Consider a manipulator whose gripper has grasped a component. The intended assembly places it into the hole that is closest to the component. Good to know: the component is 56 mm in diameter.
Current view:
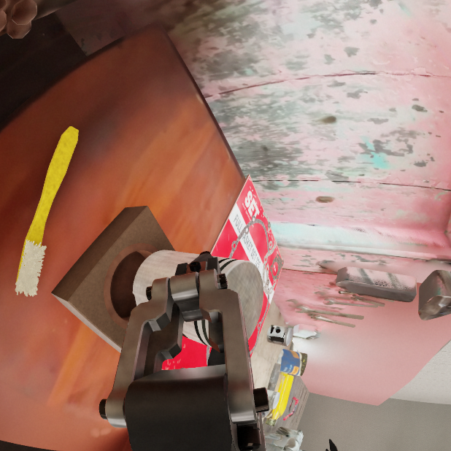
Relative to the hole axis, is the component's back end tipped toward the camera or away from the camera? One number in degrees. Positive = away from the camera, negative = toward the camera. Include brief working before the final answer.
If it were straight, the component would be seen about 47° from end-on
It's seen about 43° from end-on
Its back end leans 47 - 43 = 4° toward the camera, so its leading end points away from the camera
Answer: -4

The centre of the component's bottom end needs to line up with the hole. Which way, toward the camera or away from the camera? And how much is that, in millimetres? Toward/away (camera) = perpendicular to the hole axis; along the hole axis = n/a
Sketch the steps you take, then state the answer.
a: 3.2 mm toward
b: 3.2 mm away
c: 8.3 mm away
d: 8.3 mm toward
Leading end at (163, 287), hole at (140, 287)
Gap along the axis ≈ 15.6 mm
Pushed straight in, it lands at (149, 284)
Its miss has a component of 7.8 px away from the camera
Scale that way ≈ 0.94 px/mm
Offset = 7.8 / 0.94 = 8.3 mm
Answer: d

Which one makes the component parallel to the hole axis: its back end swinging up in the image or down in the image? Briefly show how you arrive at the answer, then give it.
Leading end at (163, 287)
50 mm back along its center line: (215, 301)
If it were straight, that would be at (219, 298)
The difference has a component of 3.5 px down in the image
At about 1.57 px/mm, that's 3.5 / 1.57 = 2.2 mm
Its back end leans asin(2.2 / 50) = 3° that way, so its leading end points up in the image
Answer: up
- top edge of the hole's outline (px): (148, 251)
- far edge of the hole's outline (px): (165, 292)
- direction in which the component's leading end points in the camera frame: [-0.78, -0.10, 0.61]
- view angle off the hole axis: 42 degrees
